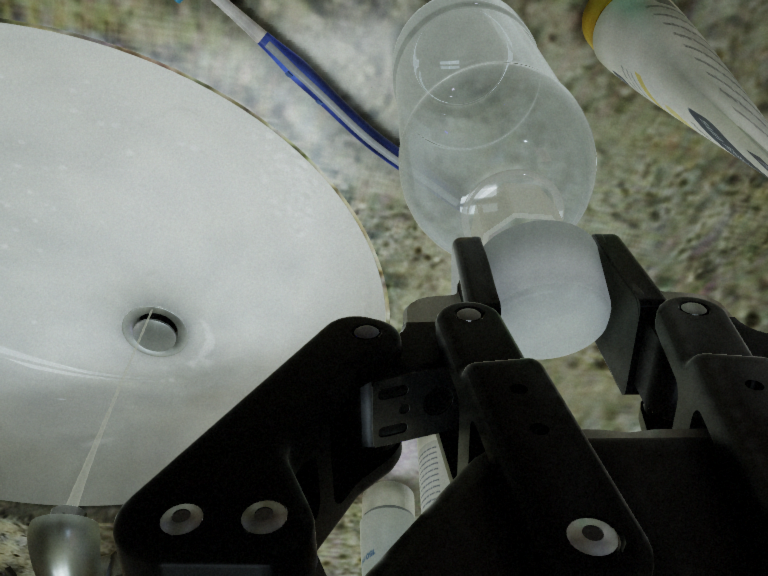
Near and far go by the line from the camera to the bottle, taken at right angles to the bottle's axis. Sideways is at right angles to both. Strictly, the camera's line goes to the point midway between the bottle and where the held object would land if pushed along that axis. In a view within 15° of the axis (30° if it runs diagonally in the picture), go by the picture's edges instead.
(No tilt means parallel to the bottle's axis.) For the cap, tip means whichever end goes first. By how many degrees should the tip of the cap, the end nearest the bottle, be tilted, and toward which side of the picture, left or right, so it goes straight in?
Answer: 5.3° to the left
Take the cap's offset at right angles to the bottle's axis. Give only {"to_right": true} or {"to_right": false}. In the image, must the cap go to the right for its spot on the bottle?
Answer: {"to_right": false}
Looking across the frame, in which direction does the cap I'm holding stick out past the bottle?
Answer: To the right.
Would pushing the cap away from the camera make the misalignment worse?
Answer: No
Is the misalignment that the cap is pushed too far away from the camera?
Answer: No
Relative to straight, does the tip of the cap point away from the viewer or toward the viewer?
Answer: toward
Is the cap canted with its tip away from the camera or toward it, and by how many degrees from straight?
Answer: Tip toward the camera, 14.0°
